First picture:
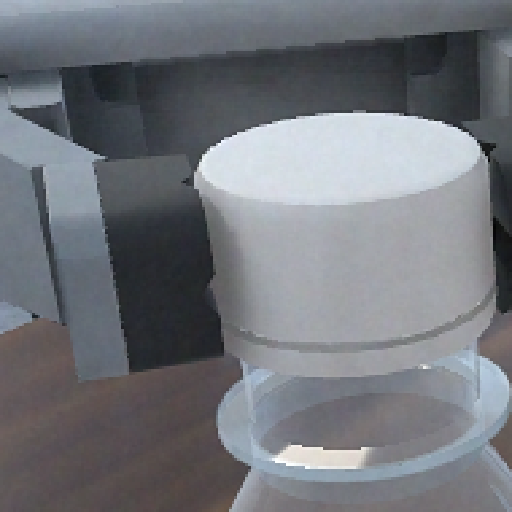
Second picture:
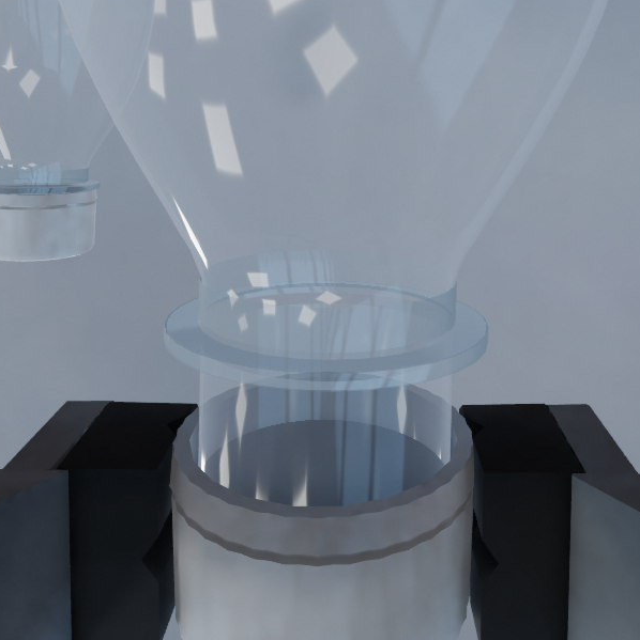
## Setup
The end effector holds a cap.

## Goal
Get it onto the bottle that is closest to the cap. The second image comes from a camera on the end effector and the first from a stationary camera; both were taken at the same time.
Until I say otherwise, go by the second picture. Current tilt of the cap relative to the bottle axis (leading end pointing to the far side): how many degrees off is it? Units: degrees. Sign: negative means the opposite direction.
-2
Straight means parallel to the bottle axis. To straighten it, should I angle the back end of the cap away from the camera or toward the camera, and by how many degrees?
Toward the camera, 2 degrees
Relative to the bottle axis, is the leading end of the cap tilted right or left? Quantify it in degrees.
1° left
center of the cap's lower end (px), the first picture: (354, 312)
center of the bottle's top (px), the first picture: (364, 393)
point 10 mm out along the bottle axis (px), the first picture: (355, 312)
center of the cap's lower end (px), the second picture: (324, 429)
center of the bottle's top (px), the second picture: (328, 335)
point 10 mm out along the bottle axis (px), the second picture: (326, 430)
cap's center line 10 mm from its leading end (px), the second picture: (324, 521)
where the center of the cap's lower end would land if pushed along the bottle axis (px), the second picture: (326, 336)
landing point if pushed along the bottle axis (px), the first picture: (363, 393)
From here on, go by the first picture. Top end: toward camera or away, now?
toward
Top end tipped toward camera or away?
toward
